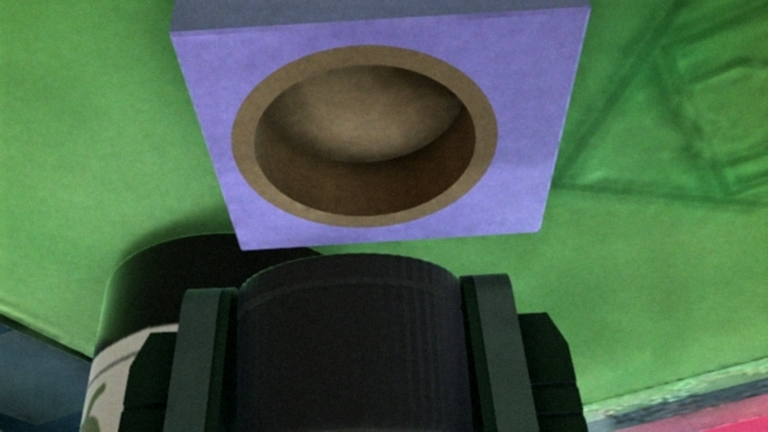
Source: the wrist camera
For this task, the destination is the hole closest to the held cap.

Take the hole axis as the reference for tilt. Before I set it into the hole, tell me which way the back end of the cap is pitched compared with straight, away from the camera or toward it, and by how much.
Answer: Away from the camera by 12°
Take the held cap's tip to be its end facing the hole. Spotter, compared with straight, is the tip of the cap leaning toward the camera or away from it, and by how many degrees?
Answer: Toward the camera, 12°
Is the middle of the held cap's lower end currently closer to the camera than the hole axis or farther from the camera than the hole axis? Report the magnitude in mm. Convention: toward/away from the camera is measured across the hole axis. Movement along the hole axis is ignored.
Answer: 0.2 mm closer
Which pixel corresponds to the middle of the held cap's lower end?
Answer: (350, 290)
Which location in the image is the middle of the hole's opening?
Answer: (365, 149)
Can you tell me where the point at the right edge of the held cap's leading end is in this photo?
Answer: (460, 285)
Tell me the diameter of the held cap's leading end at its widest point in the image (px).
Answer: 224
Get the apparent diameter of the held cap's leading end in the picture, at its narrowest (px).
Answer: 75
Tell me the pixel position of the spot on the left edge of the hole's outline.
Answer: (254, 153)
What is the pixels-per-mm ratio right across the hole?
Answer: 5.8
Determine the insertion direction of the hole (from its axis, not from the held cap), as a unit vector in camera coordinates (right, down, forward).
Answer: [-0.05, -0.80, 0.60]
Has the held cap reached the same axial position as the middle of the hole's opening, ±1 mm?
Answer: no
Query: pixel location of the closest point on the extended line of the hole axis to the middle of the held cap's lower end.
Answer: (373, 290)
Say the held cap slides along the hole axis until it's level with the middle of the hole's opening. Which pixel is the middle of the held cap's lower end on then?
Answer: (346, 149)
